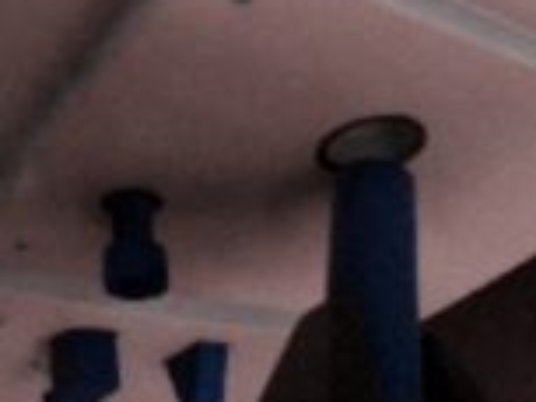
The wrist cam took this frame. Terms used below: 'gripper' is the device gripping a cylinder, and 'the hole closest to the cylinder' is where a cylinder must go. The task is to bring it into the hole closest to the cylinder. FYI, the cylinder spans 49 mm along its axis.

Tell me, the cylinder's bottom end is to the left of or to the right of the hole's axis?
left
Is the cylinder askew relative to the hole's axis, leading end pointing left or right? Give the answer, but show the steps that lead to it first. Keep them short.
Leading end at (373, 182)
30 mm back along its center line: (371, 318)
If it were straight, that would be at (408, 326)
The difference has a component of 33.4 px left
At about 5.81 px/mm, that's 33.4 / 5.81 = 5.7 mm
Its tail end leans asin(5.7 / 30) = 11° that way, so its leading end points right
=> right
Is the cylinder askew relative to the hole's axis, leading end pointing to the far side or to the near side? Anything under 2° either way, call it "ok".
far side
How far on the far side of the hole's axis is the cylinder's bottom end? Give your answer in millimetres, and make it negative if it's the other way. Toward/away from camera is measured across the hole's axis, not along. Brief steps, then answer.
Leading end at (373, 182), hole at (371, 147)
Gap along the axis ≈ 5.4 mm
Pushed straight in, it lands at (368, 159)
Its miss has a component of 10.9 px to the far side
Scale that way ≈ 2.57 px/mm
Offset = 10.9 / 2.57 = 4.2 mm
=> 4.2
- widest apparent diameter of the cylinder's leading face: 84 px
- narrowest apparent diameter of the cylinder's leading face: 51 px
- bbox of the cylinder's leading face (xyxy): [331, 156, 415, 206]
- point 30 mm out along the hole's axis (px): (406, 289)
